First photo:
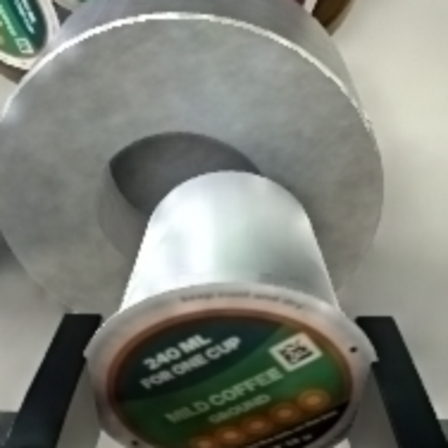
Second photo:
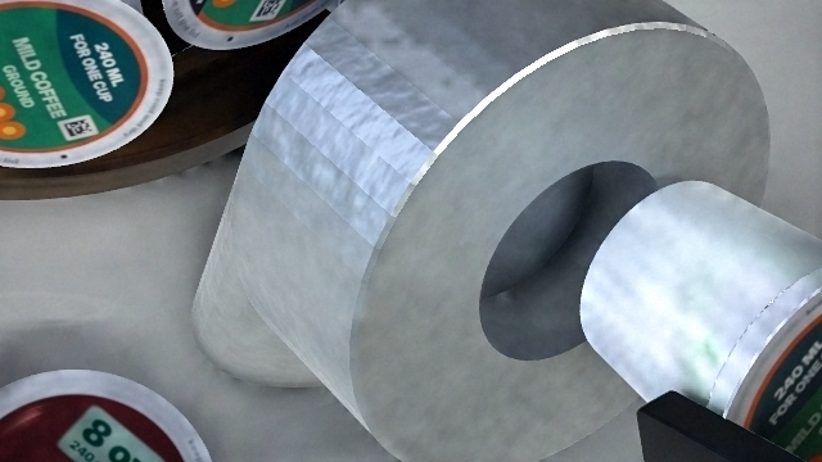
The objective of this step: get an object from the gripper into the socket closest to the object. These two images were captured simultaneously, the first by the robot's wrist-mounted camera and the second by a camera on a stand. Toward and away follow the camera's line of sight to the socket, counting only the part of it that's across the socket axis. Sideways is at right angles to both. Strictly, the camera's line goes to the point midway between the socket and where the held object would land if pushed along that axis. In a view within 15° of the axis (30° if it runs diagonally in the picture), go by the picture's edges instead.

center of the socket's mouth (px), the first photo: (182, 211)
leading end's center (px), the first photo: (229, 237)
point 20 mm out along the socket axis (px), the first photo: (175, 268)
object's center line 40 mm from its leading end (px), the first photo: (229, 378)
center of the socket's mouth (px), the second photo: (574, 263)
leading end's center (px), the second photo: (652, 266)
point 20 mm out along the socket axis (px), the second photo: (646, 323)
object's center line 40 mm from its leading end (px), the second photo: (813, 383)
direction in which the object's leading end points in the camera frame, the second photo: [-0.57, -0.47, 0.68]
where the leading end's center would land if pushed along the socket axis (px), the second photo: (622, 241)
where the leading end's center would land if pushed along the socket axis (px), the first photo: (229, 214)

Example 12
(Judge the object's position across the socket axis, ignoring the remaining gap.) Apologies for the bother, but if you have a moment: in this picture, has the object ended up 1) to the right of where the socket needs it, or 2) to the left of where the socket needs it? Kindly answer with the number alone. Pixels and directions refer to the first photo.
1

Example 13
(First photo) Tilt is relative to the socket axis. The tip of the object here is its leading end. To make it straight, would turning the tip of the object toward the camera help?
Yes

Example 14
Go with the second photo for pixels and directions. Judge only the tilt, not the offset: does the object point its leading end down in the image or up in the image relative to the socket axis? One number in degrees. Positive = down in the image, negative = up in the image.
2

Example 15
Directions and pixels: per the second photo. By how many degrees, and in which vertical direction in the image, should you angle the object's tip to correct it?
2° up
